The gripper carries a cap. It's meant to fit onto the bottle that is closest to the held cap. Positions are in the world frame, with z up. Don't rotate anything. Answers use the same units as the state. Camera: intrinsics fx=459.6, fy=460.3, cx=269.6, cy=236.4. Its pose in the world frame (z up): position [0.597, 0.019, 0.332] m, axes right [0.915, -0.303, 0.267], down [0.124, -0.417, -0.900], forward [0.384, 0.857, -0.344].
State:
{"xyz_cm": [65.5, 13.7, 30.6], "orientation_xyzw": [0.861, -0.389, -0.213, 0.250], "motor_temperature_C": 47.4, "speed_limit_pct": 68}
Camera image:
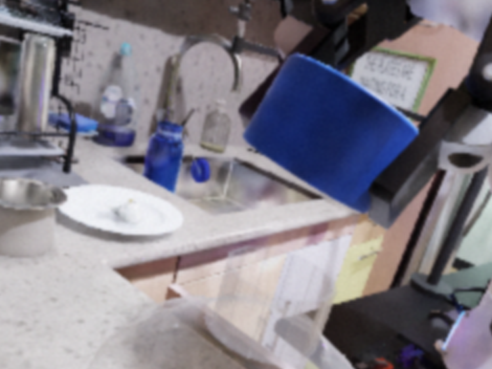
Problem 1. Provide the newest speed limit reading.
68%

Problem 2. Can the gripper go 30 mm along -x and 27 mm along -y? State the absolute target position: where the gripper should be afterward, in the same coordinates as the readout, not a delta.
[62.5, 11.0, 30.6]
